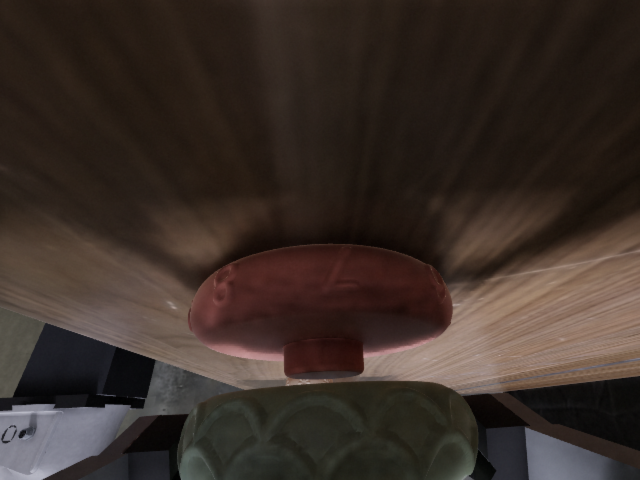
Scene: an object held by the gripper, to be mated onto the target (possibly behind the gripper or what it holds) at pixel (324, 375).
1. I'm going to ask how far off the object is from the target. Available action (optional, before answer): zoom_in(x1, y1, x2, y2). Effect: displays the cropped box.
zoom_in(130, 100, 510, 480)
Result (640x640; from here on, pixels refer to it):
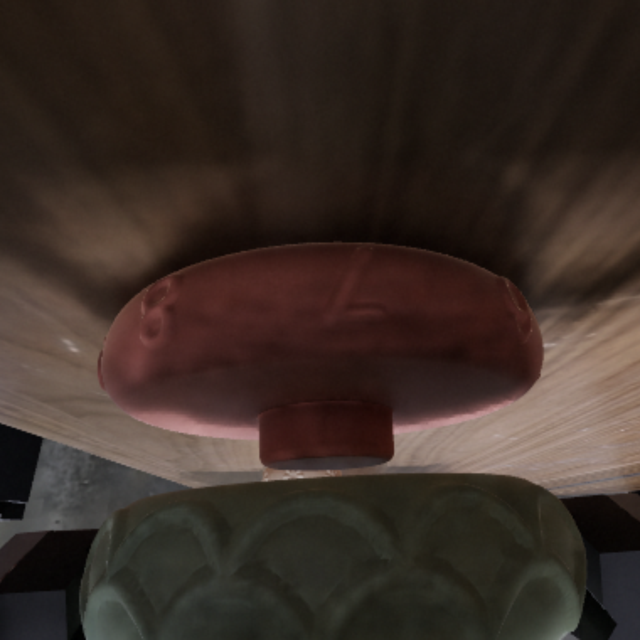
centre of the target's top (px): (327, 464)
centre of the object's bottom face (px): (330, 493)
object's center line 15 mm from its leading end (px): (337, 614)
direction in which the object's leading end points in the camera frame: [-0.05, -0.85, 0.52]
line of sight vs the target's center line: 84 degrees
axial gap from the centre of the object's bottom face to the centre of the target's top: 5.7 mm
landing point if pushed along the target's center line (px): (328, 453)
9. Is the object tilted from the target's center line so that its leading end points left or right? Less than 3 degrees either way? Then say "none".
none
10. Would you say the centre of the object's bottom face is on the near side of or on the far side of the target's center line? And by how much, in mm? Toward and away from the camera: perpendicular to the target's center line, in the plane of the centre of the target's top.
Unclear from this view: somewhere between 22.0 mm to the near side and 9.0 mm to the near side. A closer look or another angle would help.
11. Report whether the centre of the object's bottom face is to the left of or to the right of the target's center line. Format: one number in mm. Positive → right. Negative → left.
0.3
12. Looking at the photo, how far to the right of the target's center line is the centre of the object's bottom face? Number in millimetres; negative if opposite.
0.3
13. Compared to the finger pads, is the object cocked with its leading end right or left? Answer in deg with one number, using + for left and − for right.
0
